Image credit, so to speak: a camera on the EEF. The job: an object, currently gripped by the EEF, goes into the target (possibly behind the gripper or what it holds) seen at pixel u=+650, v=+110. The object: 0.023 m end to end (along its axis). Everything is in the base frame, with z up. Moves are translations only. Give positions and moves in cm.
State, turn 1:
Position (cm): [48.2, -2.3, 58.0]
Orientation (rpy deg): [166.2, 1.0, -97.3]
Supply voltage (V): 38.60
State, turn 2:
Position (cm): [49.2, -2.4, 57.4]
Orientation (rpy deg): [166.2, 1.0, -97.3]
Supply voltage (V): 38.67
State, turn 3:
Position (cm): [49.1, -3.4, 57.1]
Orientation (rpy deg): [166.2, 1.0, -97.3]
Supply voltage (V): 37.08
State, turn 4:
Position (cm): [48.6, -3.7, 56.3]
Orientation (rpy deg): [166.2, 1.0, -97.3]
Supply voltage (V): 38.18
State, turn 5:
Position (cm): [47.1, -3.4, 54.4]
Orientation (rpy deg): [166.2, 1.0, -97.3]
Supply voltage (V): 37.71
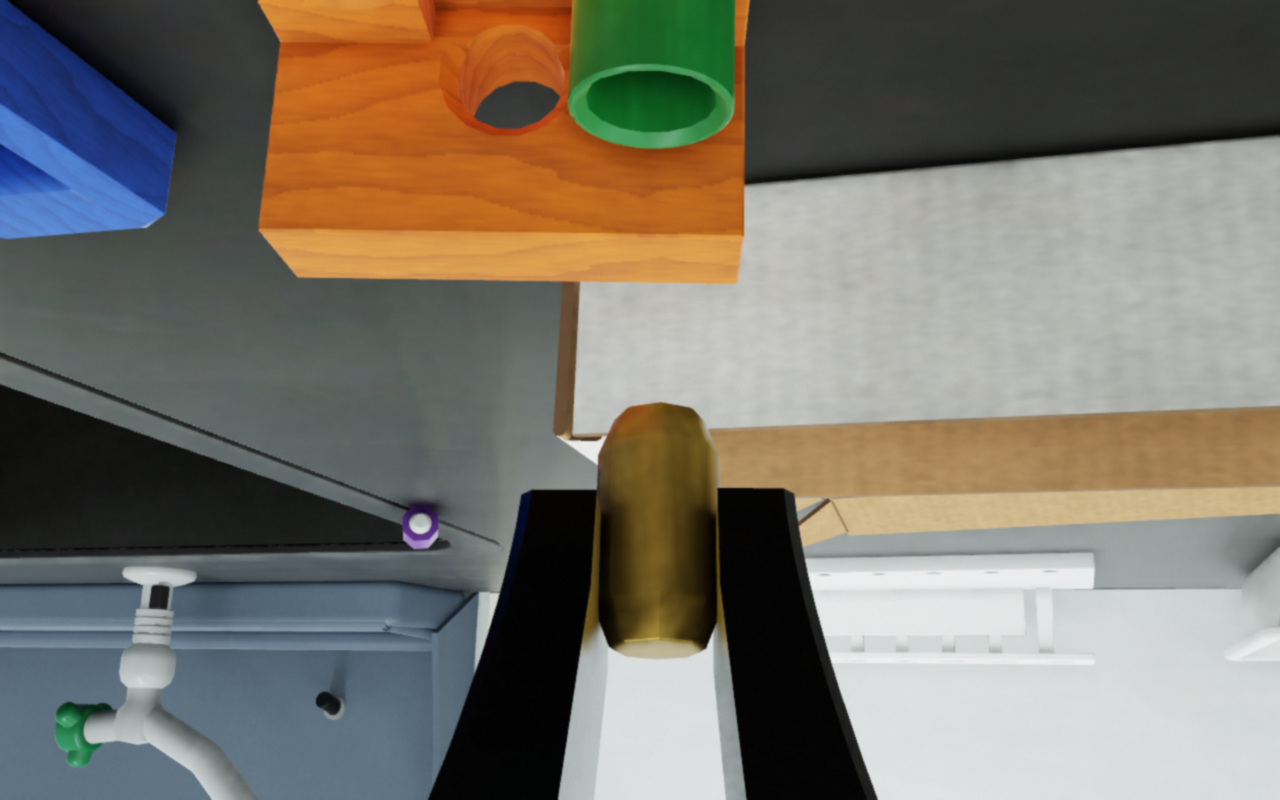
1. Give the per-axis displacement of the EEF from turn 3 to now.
[-2.0, 0.0, -2.7]
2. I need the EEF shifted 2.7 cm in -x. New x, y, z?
[44.4, -3.4, 54.4]
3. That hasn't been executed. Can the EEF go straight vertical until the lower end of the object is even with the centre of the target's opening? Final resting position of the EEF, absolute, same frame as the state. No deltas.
[47.1, -3.4, 50.9]
